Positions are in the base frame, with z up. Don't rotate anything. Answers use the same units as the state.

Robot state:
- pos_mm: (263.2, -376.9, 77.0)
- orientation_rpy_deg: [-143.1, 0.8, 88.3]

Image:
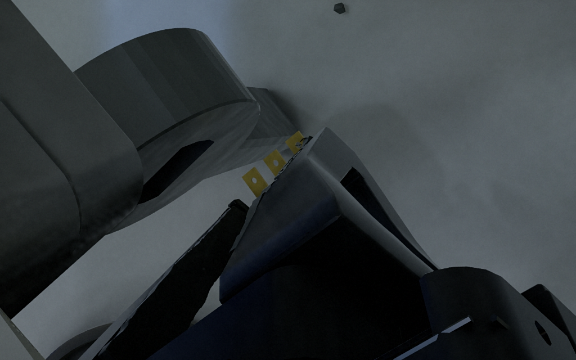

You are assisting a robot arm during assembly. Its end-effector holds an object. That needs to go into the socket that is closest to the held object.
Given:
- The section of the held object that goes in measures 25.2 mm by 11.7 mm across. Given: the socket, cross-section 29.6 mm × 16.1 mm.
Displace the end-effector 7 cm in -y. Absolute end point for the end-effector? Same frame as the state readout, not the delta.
(263.2, -446.9, 77.0)
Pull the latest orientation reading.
[-143.1, 0.8, 88.3]
